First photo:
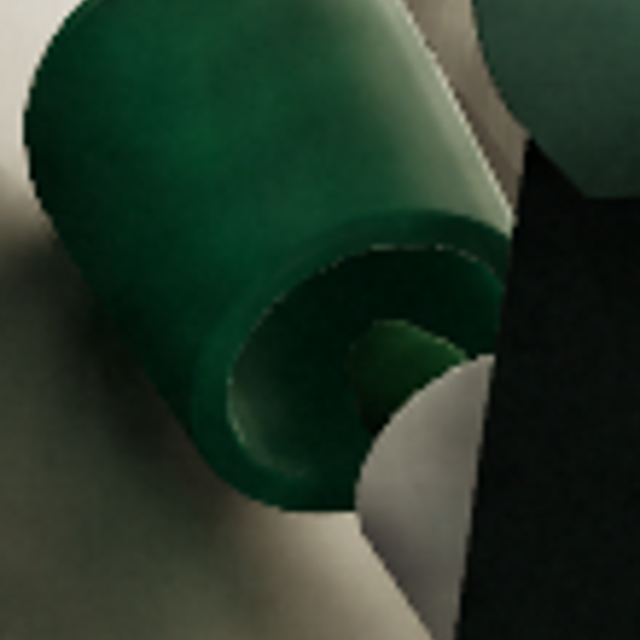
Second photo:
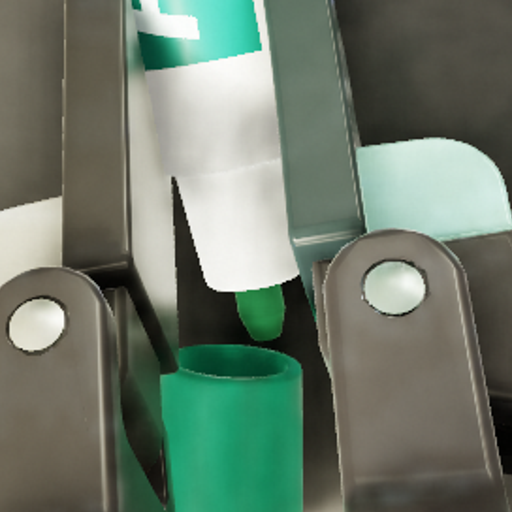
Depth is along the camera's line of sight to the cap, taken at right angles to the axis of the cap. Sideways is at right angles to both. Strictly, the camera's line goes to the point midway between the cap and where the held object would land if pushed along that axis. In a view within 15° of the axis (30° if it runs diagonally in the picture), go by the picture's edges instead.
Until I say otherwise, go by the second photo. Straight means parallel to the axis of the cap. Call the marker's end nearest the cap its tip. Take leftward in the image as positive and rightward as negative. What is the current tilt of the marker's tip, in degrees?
-13.6°

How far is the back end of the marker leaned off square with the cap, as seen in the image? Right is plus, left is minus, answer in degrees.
-13.6°

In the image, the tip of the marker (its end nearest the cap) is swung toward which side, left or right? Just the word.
right

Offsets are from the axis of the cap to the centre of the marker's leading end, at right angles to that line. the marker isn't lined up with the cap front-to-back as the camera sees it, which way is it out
forward, toward the camera

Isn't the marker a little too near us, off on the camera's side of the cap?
Yes

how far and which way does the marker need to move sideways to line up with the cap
3.8 mm left

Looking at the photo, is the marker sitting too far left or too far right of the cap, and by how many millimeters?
Too far right, 3.8 mm

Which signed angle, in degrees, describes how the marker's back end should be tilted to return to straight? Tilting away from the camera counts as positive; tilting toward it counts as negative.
+2.9°
